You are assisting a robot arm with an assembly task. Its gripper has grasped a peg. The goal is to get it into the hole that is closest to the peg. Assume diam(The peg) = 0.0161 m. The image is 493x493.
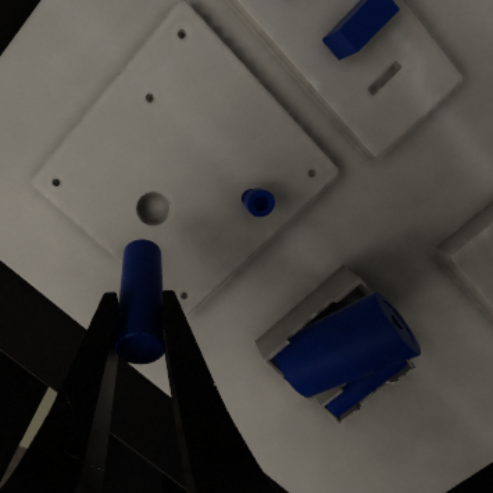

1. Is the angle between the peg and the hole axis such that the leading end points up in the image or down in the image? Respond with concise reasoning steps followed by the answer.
Leading end at (142, 254)
30 mm back along its center line: (141, 306)
If it were straight, that would be at (140, 279)
The difference has a component of 28.9 px down in the image
At about 2.63 px/mm, that's 28.9 / 2.63 = 11.0 mm
Its tail end leans asin(11.0 / 30) = 22° that way, so its leading end points up in the image
Final answer: Up
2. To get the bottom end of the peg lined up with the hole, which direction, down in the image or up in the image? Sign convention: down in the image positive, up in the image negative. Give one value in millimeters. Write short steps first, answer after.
Leading end at (142, 254), hole at (153, 209)
Gap along the axis ≈ 38.2 mm
Pushed straight in, it lands at (144, 232)
Its miss has a component of 23.5 px down in the image
Scale that way ≈ 1.9 px/mm
Offset = 23.5 / 1.9 = 12.4 mm
Final answer: -12.4
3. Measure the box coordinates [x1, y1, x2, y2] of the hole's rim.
[136, 192, 170, 225]
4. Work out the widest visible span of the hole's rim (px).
34 px
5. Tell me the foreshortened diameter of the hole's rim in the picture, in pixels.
33 px
